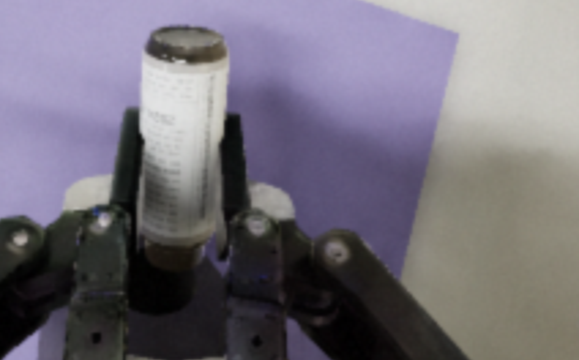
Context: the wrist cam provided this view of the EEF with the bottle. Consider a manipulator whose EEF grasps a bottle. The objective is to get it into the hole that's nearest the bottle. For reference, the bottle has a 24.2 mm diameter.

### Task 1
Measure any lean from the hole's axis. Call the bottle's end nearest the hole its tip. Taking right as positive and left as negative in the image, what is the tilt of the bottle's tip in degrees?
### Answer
6°

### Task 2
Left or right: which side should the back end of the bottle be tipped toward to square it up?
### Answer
Right

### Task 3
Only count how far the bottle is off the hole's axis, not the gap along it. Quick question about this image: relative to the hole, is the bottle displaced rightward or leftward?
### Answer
It's displaced rightward.

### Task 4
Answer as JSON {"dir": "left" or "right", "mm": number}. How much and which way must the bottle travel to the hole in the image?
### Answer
{"dir": "left", "mm": 5.1}

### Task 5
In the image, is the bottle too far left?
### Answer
No

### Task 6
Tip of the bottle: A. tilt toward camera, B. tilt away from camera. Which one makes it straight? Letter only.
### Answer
B
